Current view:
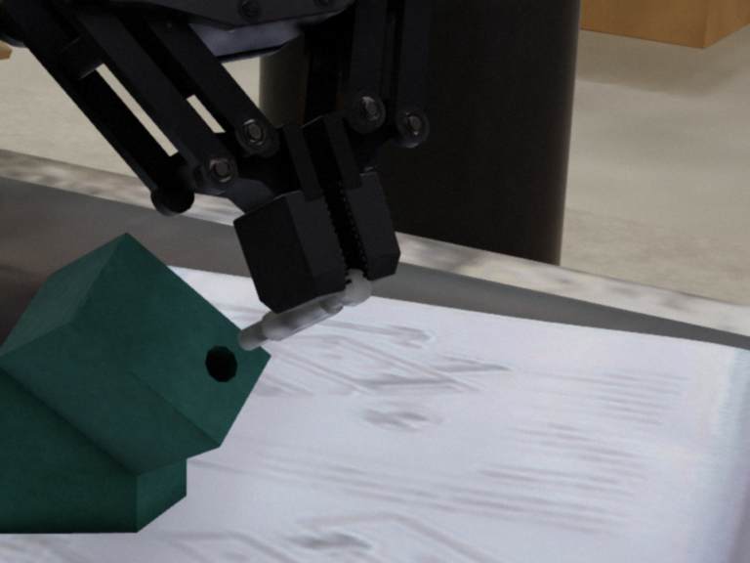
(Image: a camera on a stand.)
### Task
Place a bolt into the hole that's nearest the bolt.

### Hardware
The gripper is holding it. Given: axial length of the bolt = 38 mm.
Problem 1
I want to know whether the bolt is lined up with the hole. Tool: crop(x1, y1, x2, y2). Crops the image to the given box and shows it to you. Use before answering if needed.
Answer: crop(150, 210, 380, 440)
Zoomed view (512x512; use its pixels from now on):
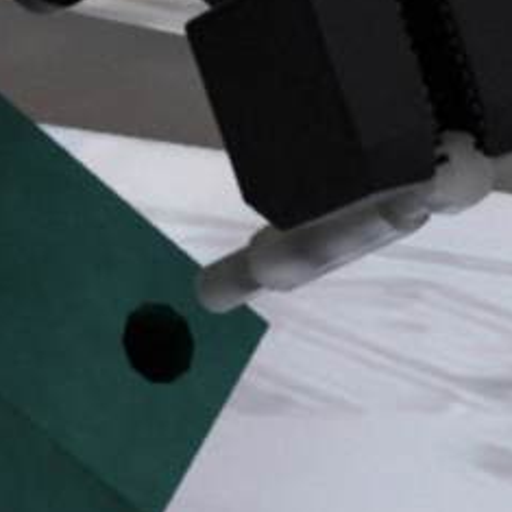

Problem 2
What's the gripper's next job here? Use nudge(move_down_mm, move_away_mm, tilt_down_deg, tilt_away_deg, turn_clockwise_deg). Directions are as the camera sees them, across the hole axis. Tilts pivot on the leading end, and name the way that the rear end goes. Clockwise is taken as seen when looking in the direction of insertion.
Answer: nudge(2.5, 4.4, 2, 1, 0)

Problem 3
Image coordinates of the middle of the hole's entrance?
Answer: (158, 342)

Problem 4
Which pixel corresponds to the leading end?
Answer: (215, 288)

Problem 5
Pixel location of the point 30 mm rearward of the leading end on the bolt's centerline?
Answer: (406, 195)

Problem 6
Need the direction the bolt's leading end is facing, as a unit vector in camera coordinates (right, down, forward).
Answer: [-0.57, 0.28, 0.78]

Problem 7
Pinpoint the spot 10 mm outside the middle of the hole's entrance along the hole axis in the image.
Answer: (218, 318)

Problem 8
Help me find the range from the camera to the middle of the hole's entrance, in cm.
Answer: 38.8 cm

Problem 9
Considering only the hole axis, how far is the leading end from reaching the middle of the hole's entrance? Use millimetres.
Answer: 17.4 mm

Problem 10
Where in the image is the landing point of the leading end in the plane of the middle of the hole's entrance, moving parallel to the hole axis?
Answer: (110, 333)

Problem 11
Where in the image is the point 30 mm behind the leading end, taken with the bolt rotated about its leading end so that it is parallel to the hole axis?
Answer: (415, 204)
